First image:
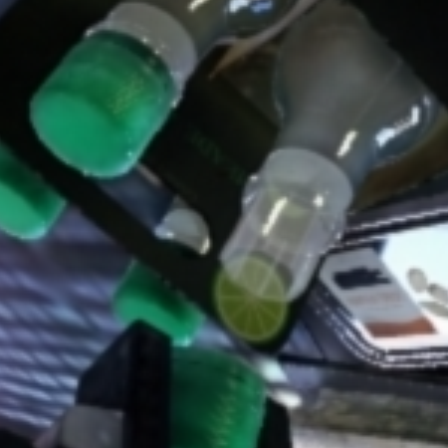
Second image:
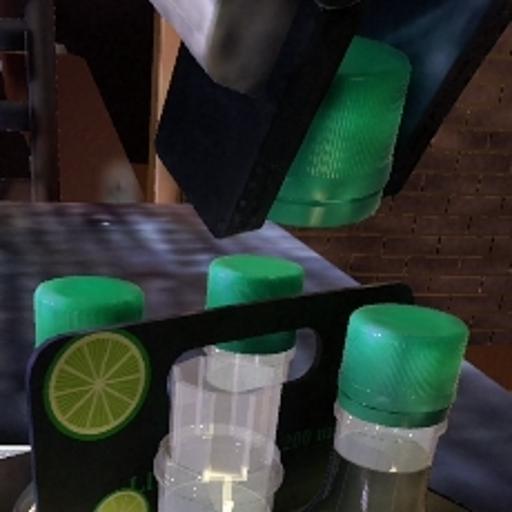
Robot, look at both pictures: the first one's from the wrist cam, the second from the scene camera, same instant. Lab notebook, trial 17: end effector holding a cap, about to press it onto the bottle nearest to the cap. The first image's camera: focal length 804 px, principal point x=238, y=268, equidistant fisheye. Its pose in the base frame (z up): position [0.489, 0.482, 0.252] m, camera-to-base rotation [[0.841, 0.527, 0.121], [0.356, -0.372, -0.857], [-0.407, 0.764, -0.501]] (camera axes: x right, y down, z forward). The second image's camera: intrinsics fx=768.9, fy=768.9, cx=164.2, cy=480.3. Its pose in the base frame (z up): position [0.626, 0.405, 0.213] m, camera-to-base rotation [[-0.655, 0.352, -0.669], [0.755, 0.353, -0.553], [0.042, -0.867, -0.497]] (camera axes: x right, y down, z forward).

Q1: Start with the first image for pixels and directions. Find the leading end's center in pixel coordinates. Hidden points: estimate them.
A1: x=203, y=379

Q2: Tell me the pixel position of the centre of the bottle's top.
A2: x=261, y=273

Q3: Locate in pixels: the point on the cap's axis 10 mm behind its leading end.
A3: x=191, y=424

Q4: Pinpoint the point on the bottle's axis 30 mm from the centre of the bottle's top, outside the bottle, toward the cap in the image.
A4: x=204, y=383

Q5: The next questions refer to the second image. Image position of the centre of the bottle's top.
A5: x=226, y=374

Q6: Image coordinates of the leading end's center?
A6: x=299, y=193

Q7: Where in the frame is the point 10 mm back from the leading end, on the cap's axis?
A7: x=310, y=128

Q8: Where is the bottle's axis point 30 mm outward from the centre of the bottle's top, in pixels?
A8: x=240, y=207

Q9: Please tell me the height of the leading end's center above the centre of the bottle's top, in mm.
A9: 33.4 mm

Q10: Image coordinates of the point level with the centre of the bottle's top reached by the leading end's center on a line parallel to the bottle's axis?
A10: x=276, y=386

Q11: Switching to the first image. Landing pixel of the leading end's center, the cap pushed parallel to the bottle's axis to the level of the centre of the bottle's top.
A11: x=269, y=251

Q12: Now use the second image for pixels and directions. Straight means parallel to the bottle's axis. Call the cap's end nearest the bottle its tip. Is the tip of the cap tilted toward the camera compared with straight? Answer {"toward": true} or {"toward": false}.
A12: {"toward": false}

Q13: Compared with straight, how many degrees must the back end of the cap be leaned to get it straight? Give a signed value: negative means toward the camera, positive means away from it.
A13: +13°

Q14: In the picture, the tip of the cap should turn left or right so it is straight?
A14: right

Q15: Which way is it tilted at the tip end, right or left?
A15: left

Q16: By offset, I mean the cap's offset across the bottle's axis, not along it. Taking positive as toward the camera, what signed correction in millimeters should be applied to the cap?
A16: -3.3 mm

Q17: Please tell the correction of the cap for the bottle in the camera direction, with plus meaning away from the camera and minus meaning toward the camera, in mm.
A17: +3.3 mm

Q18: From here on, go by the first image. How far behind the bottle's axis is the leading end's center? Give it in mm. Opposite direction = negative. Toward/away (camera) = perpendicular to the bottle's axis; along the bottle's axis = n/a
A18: -9.9

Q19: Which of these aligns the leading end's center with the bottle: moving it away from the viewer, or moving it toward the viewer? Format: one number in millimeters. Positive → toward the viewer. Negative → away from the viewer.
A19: -9.9
